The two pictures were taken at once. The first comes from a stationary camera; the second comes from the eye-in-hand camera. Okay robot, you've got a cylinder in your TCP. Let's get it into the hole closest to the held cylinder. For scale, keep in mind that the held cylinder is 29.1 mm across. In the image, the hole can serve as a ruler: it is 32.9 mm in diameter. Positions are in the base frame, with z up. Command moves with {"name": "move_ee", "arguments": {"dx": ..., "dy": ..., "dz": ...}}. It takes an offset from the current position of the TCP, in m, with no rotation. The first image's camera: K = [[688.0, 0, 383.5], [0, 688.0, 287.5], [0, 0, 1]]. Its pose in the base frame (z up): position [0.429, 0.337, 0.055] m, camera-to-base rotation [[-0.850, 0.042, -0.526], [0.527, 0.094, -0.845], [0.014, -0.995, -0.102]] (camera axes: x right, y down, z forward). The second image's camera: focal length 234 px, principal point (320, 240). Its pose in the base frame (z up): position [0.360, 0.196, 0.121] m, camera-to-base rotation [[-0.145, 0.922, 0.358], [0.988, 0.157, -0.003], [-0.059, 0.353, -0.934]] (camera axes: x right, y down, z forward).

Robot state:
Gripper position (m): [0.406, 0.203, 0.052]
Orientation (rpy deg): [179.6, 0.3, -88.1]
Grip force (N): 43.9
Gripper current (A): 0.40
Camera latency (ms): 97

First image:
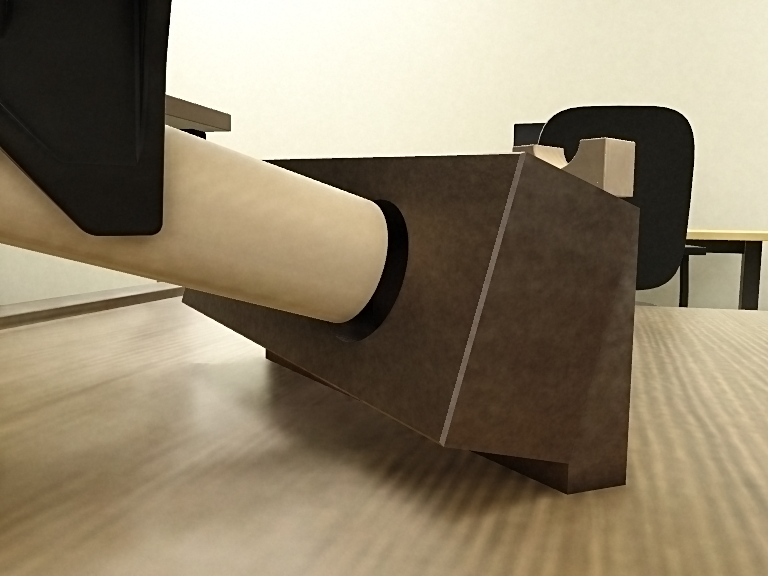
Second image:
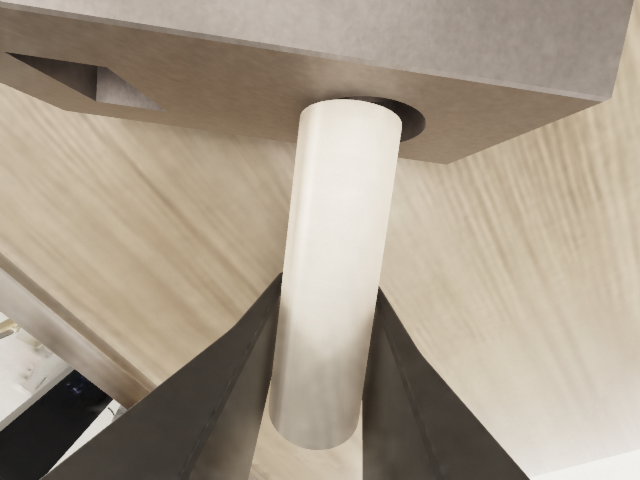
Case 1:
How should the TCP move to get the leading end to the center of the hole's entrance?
{"name": "move_ee", "arguments": {"dx": -0.001, "dy": 0.005, "dz": -0.002}}
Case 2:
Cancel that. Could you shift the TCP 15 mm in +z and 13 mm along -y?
{"name": "move_ee", "arguments": {"dx": 0.000, "dy": -0.013, "dz": 0.015}}
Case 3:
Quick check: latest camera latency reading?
97 ms
